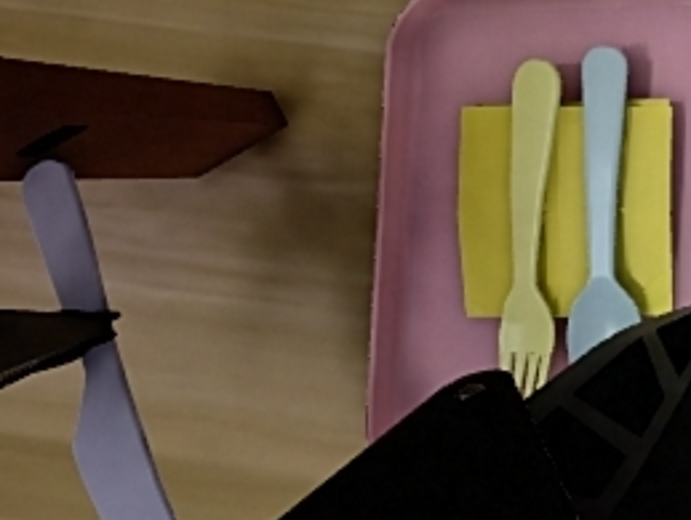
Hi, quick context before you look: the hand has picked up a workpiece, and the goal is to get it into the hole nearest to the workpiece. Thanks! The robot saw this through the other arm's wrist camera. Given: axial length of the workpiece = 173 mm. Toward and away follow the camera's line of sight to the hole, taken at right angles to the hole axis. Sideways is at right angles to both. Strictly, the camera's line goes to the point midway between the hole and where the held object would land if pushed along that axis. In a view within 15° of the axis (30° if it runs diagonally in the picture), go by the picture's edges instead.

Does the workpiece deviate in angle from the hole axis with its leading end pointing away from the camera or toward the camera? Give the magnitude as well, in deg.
5° away

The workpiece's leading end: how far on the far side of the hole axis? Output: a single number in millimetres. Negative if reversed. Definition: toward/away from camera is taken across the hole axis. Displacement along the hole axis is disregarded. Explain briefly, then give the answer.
Leading end at (40, 164), hole at (50, 140)
Gap along the axis ≈ 2.3 mm
Pushed straight in, it lands at (38, 159)
Its miss has a component of 17.4 px away from the camera
Scale that way ≈ 1.26 px/mm
Offset = 17.4 / 1.26 = 13.8 mm
Final answer: 13.8

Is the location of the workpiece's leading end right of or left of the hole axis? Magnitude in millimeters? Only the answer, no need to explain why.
4.0 mm left

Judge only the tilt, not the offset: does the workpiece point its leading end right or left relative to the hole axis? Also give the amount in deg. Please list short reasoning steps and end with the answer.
Leading end at (40, 164)
50 mm back along its center line: (72, 277)
If it were straight, that would be at (93, 276)
The difference has a component of 19.7 px left
At about 4.9 px/mm, that's 19.7 / 4.9 = 4.0 mm
Its rear end leans asin(4.0 / 50) = 5° that way, so its leading end points right
Final answer: 5° right

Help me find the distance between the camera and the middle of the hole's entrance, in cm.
36.1 cm

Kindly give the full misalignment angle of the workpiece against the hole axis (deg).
6
